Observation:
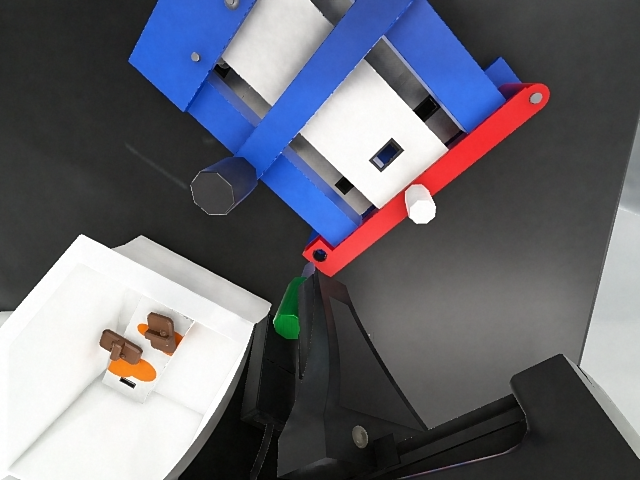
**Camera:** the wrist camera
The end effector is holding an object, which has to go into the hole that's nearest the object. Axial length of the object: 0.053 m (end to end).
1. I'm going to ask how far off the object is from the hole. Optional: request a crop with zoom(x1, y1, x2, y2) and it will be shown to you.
zoom(260, 200, 360, 300)
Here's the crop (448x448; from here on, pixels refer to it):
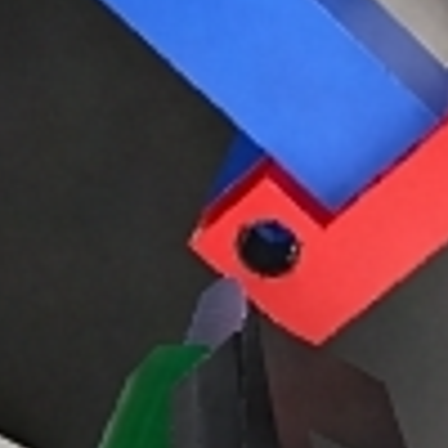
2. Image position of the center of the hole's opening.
[267, 248]
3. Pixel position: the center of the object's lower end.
[231, 284]
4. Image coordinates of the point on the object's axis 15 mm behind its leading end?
[208, 349]
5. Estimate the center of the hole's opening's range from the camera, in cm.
20.1 cm
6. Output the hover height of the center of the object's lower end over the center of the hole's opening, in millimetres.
19.5 mm
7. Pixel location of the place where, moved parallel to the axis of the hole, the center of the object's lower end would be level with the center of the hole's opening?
[257, 213]
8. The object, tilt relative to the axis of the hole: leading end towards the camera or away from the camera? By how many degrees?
0°
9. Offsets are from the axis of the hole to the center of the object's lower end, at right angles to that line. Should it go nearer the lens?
No
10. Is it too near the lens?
Yes
